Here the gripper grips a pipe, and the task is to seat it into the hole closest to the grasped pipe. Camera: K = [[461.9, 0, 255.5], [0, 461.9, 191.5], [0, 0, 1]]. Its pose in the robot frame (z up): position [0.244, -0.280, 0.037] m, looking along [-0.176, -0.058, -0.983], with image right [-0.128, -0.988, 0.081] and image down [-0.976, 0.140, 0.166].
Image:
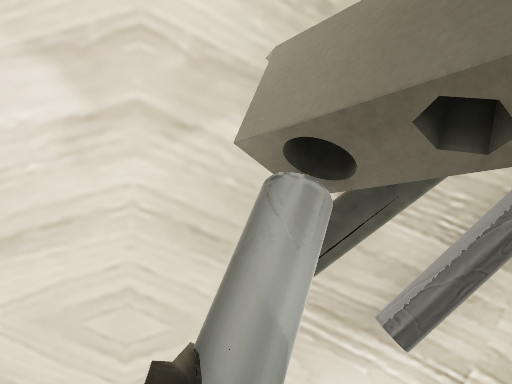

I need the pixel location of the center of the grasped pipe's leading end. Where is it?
[296, 197]
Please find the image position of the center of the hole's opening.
[319, 159]
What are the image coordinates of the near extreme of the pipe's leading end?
[304, 173]
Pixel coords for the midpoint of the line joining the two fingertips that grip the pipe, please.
[229, 371]
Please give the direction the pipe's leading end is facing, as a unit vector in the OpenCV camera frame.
[0.31, -0.71, 0.63]
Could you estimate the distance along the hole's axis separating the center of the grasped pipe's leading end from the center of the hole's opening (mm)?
15
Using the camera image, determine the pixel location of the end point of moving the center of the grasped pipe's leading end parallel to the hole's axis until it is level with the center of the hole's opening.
[308, 164]
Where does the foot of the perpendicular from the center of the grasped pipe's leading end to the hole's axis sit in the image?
[307, 194]
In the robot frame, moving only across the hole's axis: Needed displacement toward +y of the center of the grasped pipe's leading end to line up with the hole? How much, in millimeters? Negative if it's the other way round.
-3
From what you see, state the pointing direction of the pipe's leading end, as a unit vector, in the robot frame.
[0.55, -0.44, -0.71]
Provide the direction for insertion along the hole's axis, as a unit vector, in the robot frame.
[0.72, -0.48, -0.50]
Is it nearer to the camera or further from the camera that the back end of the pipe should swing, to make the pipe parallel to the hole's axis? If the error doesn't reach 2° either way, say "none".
Further
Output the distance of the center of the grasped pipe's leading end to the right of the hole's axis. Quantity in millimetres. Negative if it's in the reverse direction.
-3
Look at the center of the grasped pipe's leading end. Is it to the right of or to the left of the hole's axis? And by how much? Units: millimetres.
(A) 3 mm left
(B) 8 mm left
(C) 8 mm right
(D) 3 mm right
A
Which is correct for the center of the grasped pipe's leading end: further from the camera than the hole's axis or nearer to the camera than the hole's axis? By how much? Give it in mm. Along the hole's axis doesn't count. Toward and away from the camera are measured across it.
6 mm further
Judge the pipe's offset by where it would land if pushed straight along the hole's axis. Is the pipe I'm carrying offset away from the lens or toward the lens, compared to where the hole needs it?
It's offset away from the lens.
